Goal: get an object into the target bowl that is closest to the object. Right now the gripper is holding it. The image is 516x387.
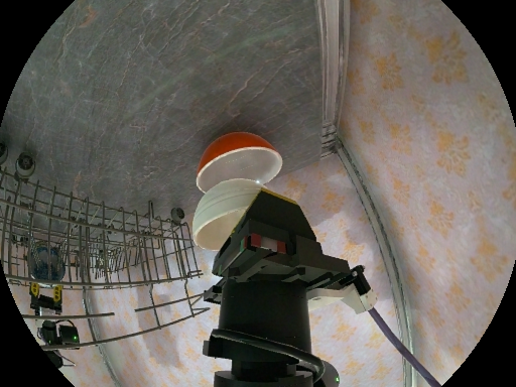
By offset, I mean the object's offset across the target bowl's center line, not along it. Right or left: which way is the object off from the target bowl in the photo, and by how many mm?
Left, 18.7 mm

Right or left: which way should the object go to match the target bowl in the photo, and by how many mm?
Right, 18.7 mm

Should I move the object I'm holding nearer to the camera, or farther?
I should move it nearer.

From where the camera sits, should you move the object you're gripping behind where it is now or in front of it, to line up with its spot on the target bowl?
In front

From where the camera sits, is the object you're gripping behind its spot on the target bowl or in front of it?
Behind

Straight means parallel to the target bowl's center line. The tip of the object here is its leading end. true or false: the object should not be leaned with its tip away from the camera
true

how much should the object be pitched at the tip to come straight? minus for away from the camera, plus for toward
+11.2°
